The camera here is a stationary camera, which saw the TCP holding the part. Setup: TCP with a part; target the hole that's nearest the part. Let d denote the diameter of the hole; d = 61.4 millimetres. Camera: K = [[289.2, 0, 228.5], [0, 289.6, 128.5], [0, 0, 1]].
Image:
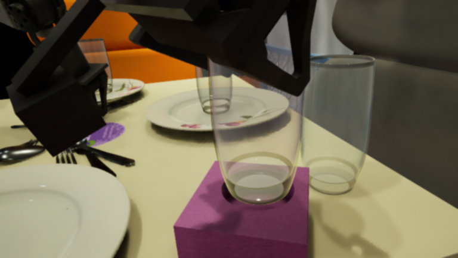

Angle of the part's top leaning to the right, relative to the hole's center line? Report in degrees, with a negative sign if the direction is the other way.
-1

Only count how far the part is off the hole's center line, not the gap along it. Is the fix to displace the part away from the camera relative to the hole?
Yes

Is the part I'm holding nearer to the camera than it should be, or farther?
It's nearer than it should be.
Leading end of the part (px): (258, 187)
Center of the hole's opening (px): (257, 187)
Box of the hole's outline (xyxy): [221, 169, 294, 210]
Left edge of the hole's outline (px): (221, 187)
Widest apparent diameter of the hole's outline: 73 px
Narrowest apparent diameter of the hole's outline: 41 px
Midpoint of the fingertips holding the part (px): (264, 78)
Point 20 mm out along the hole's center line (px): (256, 166)
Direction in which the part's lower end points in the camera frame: [0.07, 0.92, 0.39]
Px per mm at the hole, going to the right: 1.2

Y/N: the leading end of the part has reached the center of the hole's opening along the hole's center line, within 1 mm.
No
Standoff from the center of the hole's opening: 3.9 mm
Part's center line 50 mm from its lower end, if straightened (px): (257, 131)
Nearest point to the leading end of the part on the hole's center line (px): (257, 183)
